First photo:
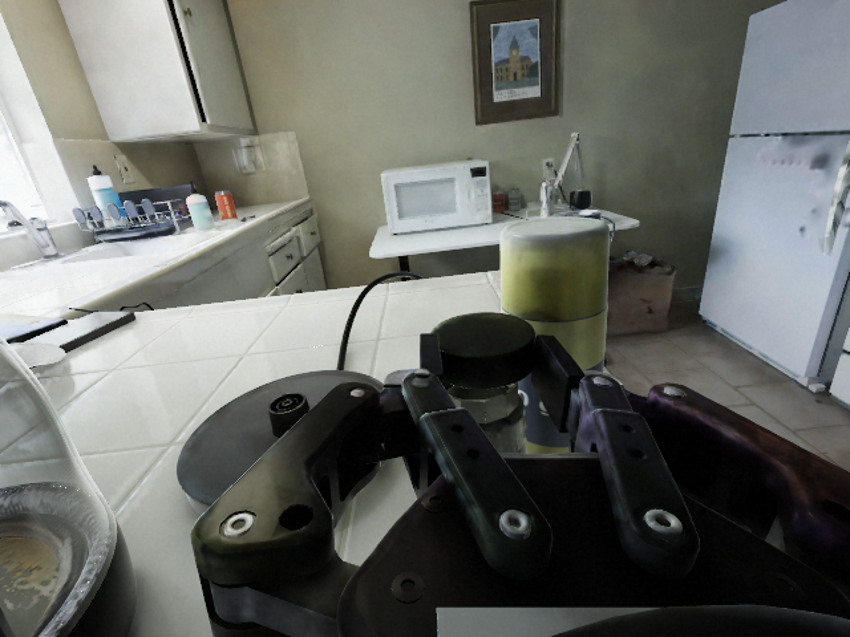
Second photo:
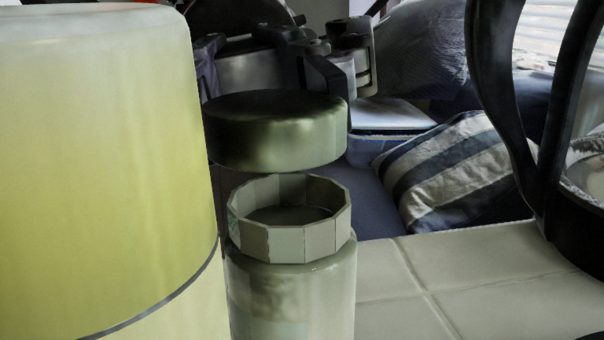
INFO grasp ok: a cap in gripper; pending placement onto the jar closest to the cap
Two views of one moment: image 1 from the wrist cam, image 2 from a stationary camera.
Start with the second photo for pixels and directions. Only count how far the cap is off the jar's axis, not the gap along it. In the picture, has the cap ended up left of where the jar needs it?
Yes
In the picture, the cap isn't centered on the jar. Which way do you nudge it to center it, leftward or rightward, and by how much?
Rightward, 3.3 mm
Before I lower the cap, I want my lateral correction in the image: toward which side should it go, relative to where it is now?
The right.
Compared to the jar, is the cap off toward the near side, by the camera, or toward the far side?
Toward the far side, 8.6 mm.
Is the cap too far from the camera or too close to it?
Too far from the camera, by 8.6 mm.
